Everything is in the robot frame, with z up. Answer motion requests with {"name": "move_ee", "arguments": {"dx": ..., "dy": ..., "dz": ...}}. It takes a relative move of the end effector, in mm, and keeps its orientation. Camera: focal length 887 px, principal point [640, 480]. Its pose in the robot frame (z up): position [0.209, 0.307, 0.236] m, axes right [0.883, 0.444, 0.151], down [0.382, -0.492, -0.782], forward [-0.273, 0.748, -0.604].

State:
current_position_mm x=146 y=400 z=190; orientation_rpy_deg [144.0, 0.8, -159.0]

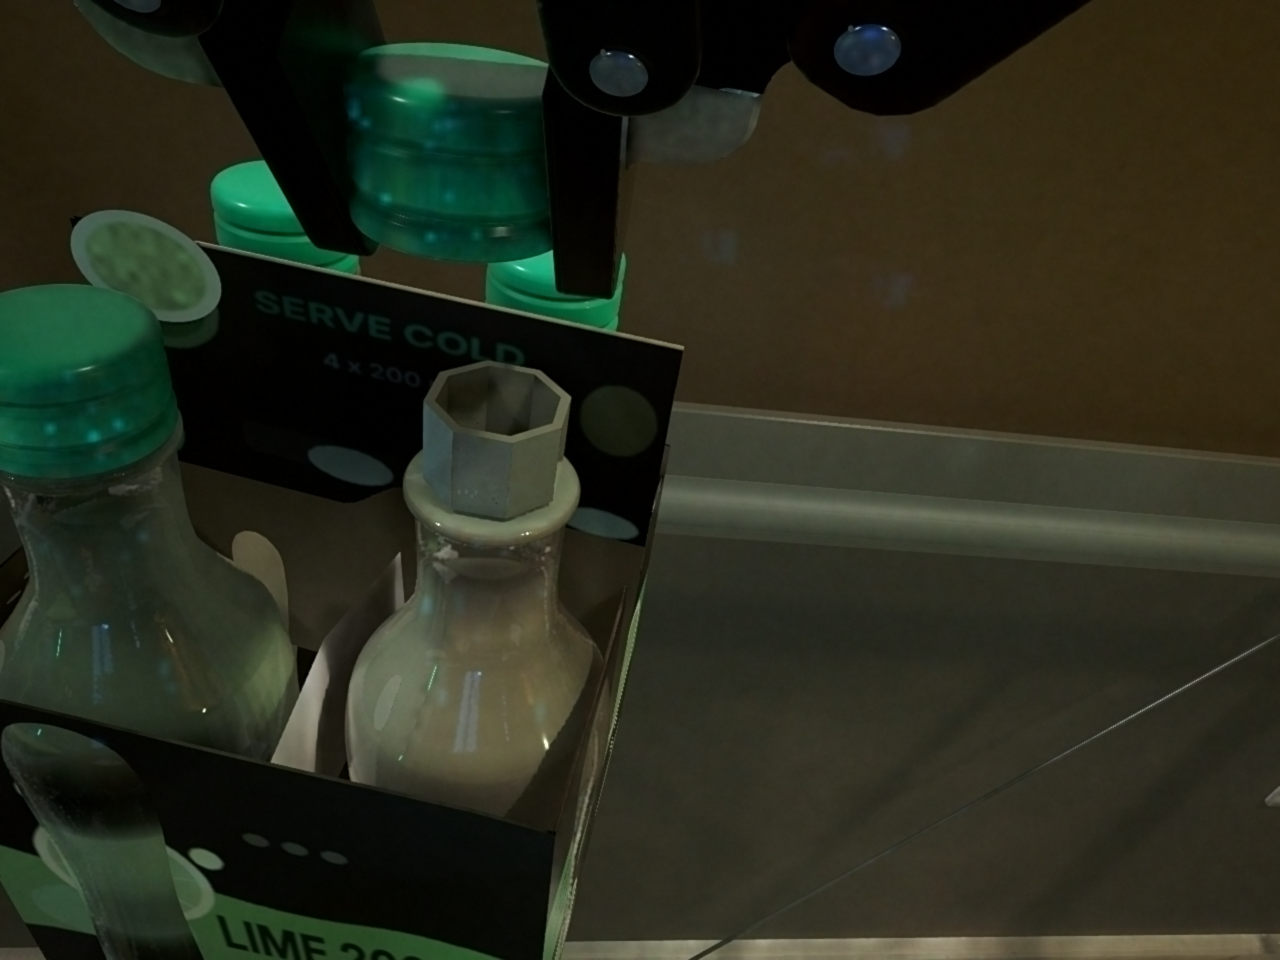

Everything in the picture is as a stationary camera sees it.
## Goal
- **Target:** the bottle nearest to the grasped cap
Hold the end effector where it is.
{"name": "move_ee", "arguments": {"dx": 0, "dy": 0, "dz": 0}}

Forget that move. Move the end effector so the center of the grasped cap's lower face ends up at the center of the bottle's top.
{"name": "move_ee", "arguments": {"dx": 3, "dy": 5, "dz": -27}}
